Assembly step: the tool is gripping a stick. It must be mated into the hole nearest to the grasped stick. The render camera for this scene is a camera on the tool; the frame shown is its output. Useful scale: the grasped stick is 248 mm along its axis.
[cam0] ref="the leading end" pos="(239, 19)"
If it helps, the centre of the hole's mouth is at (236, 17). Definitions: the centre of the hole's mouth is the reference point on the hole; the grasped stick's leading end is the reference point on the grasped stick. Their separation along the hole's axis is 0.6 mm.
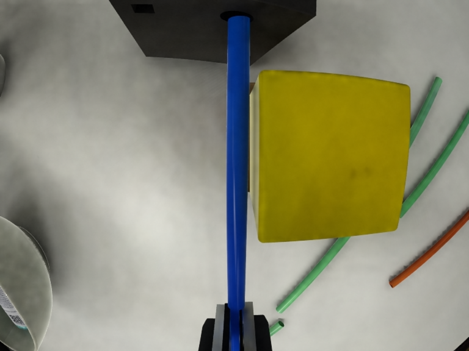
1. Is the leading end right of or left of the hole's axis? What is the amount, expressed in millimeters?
right, 0.9 mm
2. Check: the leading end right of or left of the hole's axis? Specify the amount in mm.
right, 0.9 mm
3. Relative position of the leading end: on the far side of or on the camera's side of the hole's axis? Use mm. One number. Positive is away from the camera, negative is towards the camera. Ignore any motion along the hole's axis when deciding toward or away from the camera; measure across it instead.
0.0
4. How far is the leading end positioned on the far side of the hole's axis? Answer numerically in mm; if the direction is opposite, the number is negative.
0.0
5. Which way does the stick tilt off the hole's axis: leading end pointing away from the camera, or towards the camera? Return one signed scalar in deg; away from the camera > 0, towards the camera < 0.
-1
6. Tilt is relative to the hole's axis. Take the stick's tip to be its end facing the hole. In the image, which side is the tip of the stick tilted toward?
Left
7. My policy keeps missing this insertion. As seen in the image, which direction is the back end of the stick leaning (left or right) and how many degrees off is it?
Right, 6 degrees
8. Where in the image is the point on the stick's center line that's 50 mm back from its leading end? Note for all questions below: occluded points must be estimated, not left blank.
(239, 150)
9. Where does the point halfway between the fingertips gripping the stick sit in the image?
(237, 315)
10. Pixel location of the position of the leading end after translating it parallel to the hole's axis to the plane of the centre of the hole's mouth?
(239, 17)
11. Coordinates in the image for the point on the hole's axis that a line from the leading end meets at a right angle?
(236, 18)
